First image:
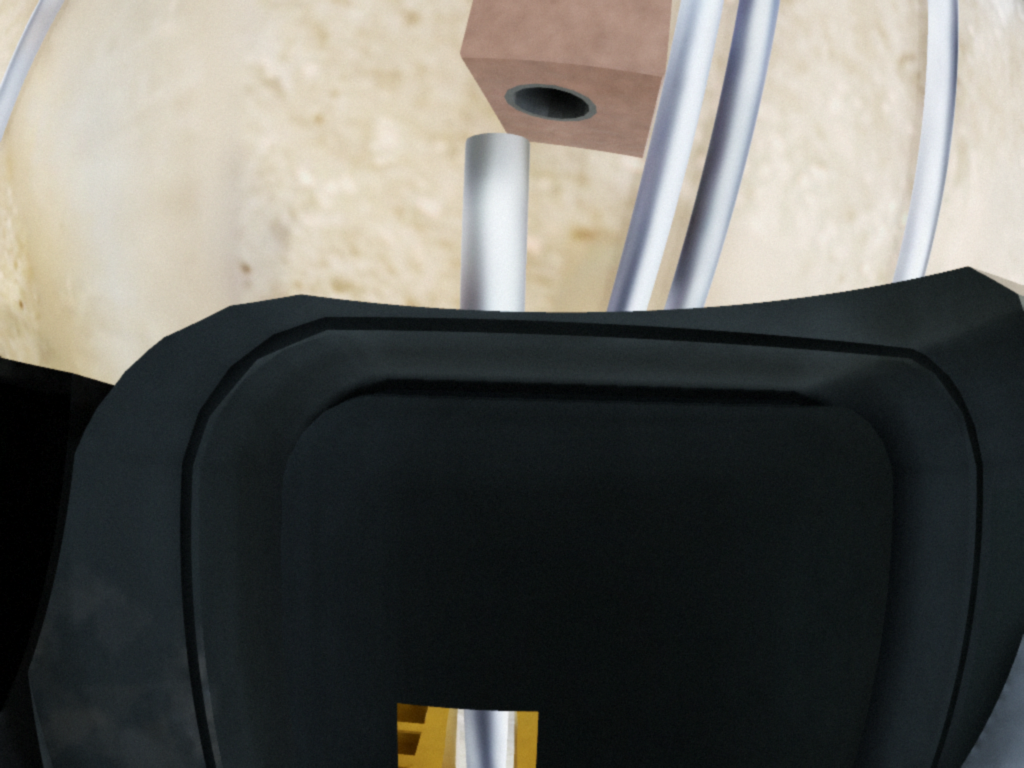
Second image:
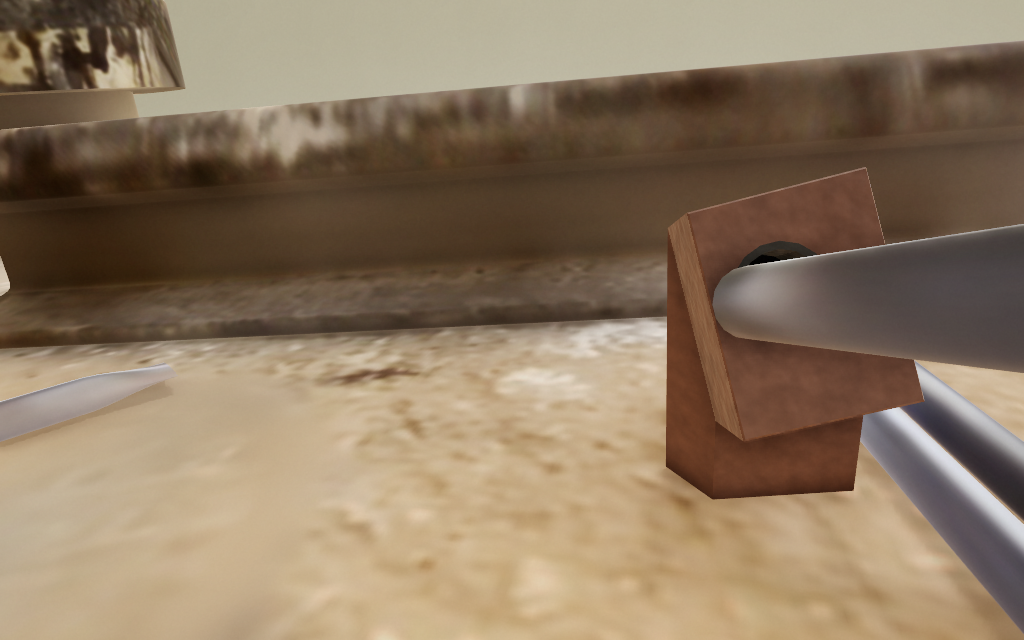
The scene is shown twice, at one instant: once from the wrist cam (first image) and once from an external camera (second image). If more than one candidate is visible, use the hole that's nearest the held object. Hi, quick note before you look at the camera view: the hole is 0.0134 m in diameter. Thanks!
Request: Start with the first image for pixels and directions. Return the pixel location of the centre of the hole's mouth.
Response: (550, 103)

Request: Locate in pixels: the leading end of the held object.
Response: (497, 142)

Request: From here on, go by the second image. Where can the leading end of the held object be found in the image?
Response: (748, 302)

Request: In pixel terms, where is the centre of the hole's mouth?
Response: (781, 289)

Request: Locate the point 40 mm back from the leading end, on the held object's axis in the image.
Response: (940, 299)

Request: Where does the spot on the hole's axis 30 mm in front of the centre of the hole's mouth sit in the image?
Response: (870, 281)

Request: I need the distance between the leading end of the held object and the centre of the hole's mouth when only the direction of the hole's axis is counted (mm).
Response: 8.4 mm

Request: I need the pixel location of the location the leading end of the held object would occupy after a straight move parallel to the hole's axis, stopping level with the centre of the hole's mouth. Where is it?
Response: (733, 303)

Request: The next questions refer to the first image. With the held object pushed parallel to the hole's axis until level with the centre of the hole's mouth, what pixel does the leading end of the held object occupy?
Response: (505, 100)

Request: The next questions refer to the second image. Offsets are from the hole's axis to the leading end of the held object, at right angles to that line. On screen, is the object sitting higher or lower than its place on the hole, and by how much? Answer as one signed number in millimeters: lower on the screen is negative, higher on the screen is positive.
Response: -1.7 mm

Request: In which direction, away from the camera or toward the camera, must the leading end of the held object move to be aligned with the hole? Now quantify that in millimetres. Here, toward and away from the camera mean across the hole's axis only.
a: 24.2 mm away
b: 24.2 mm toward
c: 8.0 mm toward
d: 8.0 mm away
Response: d

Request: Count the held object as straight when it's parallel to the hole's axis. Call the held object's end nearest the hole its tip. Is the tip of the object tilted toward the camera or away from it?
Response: toward

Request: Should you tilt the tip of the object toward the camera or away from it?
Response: away

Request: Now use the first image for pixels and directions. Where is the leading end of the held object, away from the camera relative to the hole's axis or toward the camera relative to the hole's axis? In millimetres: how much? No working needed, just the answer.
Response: away, 2.1 mm

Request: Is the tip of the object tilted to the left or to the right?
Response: The tip is tilted to the left.

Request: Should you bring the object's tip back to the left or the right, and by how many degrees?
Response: The right, 8°
